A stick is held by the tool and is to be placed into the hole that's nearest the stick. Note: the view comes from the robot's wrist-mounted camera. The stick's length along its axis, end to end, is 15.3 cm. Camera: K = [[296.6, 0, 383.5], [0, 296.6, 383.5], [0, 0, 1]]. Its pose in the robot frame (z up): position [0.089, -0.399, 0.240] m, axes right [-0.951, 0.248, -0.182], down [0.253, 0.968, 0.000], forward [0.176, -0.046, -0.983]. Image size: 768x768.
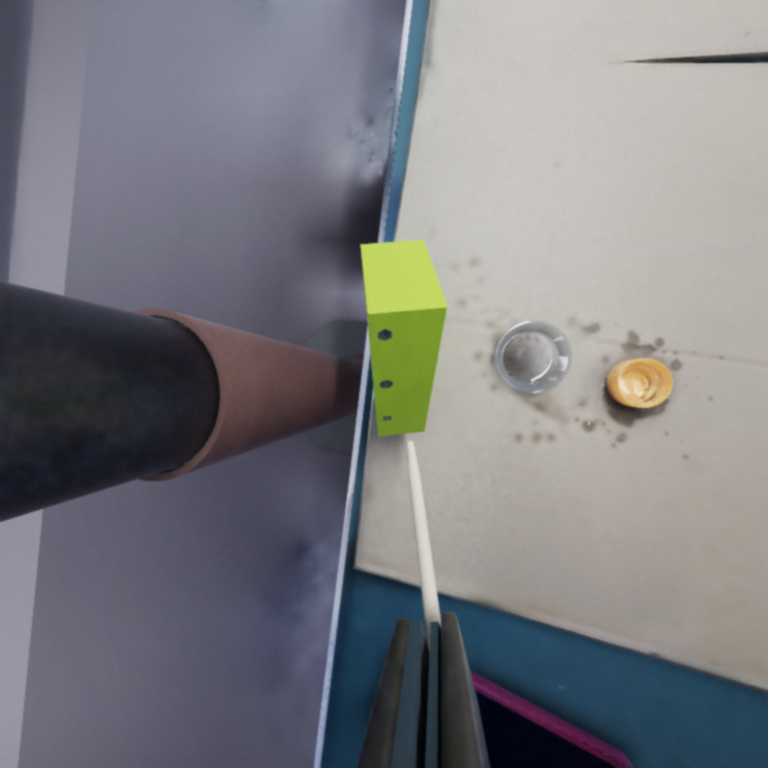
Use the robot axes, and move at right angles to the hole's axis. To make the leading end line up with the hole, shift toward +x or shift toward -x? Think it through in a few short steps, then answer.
Move to the right ≈ -6.8 mm, along [-0.98, 0.10, -0.15]
Move away from the viewer ≈ -9.3 mm, along [0.18, 0.56, -0.81]
x: -6.8 × -0.98 + -9.3 × 0.18 = 5.0 mm
Answer: +x
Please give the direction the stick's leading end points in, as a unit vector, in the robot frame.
[0.00, -0.67, -0.74]
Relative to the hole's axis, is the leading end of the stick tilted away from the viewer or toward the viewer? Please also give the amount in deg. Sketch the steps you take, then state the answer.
If it were straight, the stick would be seen about 65° from end-on
It's seen about 52° from end-on
Its rear end leans 65 - 52 = 13° toward the viewer, so its leading end points away from the viewer
Answer: Away, 13°
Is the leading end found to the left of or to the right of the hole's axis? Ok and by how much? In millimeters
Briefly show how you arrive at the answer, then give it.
Leading end at (409, 442), hole at (386, 384)
Gap along the axis ≈ 27.7 mm
Pushed straight in, it lands at (401, 392)
Its miss has a component of 13.7 px to the right
Scale that way ≈ 2.0 px/mm
Offset = 13.7 / 2.0 = 6.8 mm
Answer: Right, 6.8 mm
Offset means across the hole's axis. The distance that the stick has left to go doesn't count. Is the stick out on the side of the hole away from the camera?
Yes
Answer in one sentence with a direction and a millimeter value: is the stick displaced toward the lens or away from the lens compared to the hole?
It is displaced 9.3 mm away from the lens.
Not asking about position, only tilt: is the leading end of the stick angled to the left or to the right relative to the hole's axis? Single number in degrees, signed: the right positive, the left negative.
2
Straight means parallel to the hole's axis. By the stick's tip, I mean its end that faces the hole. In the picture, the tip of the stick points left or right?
right
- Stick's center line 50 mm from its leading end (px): (425, 564)
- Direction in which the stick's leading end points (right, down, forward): [-0.04, -0.65, 0.76]
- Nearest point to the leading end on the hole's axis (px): (393, 435)
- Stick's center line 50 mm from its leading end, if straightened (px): (431, 570)
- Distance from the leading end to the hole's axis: 11.5 mm
